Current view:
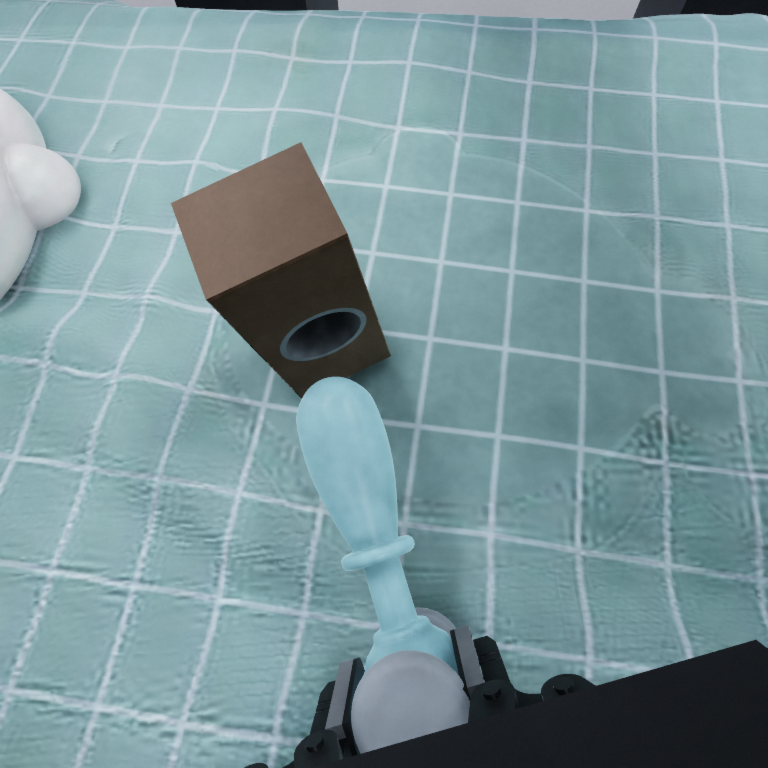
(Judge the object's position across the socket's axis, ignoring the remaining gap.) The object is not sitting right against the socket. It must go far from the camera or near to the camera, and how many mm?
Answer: Far from the camera, by 10 mm.
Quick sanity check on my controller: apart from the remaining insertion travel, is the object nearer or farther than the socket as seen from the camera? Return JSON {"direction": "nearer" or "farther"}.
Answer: {"direction": "nearer"}
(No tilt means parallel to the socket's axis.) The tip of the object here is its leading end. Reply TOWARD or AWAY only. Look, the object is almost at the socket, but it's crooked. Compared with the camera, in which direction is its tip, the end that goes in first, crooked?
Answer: TOWARD
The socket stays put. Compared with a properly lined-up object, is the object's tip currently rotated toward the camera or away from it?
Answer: The tip is rotated 8° toward the camera.
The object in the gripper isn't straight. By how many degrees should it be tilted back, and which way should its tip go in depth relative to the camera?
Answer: 8°, tip away from the camera
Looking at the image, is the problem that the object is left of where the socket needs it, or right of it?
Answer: It's left of it.
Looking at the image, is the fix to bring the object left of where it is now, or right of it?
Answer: The fix is to bring it right.
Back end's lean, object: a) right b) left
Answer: b
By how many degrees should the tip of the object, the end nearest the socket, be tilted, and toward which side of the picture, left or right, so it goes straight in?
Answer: 7° to the left
